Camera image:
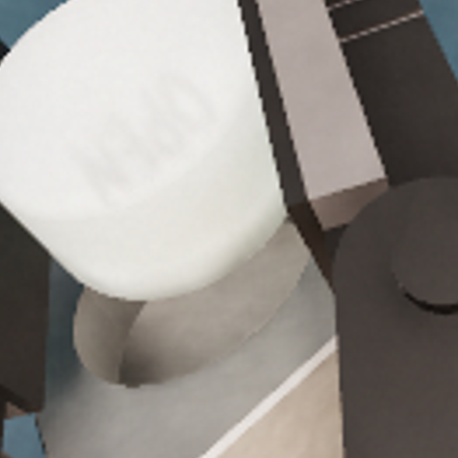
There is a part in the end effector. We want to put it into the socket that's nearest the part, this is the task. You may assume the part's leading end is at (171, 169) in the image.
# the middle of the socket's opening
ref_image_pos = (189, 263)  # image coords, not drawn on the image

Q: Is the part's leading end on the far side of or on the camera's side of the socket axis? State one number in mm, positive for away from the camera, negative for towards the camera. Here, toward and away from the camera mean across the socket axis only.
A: 0.3
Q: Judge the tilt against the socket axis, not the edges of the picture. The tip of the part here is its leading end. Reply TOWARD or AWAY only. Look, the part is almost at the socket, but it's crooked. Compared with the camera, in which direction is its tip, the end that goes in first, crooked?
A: AWAY
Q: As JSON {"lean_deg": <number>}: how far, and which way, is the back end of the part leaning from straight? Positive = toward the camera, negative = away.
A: {"lean_deg": 20}
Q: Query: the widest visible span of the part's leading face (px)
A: 282
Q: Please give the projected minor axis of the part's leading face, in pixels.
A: 210
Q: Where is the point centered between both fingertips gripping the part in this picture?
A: (126, 57)
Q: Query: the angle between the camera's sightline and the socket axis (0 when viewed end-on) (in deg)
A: 56
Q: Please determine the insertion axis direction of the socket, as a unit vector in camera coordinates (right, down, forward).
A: [0.52, 0.77, 0.36]
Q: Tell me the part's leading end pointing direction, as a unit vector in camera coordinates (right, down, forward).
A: [0.40, 0.64, 0.66]
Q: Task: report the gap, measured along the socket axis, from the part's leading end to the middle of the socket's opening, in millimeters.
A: 10.9
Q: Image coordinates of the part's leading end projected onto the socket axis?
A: (138, 195)
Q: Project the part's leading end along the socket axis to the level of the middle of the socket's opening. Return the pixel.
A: (220, 237)
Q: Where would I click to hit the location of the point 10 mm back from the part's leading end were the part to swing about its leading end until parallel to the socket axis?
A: (122, 99)
